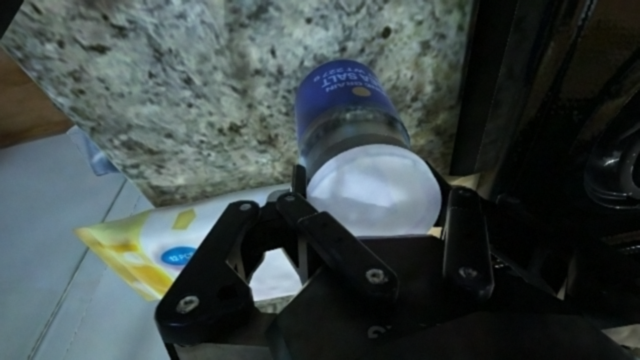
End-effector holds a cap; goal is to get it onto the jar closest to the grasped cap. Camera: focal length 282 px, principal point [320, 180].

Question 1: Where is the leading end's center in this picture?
[368, 201]
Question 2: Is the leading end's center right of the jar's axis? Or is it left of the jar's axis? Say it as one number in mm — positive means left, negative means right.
-0.1
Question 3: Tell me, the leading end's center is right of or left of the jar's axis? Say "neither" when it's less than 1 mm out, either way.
neither
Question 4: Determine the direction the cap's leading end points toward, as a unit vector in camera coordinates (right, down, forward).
[-0.05, -0.56, 0.82]
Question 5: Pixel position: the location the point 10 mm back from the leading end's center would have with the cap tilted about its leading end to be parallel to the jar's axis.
[373, 217]
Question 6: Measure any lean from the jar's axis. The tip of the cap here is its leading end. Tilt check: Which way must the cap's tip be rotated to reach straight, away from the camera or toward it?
The tip must be rotated 10° toward the camera.
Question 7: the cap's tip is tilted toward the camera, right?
no
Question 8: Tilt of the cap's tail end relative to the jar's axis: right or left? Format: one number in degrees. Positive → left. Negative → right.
1
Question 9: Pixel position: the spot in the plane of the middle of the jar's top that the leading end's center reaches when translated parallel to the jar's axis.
[362, 181]
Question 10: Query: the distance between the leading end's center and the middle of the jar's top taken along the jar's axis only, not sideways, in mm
14.8 mm
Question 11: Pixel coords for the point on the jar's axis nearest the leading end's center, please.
[367, 198]
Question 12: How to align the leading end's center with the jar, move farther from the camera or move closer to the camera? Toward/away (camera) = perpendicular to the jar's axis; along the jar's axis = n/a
Closer
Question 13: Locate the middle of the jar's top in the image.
[360, 178]
